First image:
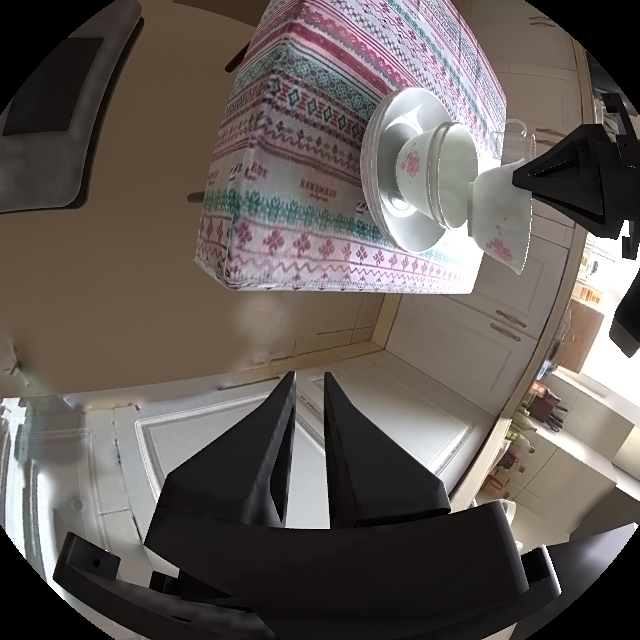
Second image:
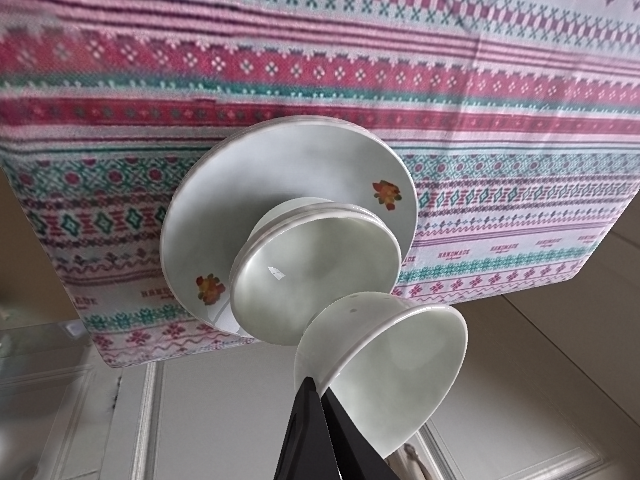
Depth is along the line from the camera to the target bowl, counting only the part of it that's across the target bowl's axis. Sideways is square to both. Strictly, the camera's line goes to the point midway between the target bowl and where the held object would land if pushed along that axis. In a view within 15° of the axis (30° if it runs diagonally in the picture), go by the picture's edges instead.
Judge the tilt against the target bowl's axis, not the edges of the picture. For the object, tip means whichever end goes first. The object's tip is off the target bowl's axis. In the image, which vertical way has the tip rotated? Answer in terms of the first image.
Down

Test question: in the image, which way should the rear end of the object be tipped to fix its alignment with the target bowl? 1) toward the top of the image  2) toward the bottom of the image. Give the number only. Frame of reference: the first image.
2

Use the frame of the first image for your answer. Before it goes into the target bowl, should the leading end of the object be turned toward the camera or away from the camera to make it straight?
away

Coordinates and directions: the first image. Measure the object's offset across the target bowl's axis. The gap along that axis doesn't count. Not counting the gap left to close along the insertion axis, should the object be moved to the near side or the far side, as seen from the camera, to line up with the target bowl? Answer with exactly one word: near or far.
near

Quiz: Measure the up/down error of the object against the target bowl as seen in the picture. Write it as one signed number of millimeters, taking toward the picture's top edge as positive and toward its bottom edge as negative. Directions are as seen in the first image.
-29.7 mm

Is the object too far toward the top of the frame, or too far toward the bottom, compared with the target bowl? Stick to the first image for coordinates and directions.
Too far toward the bottom

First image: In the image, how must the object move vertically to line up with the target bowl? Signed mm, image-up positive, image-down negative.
+29.7 mm
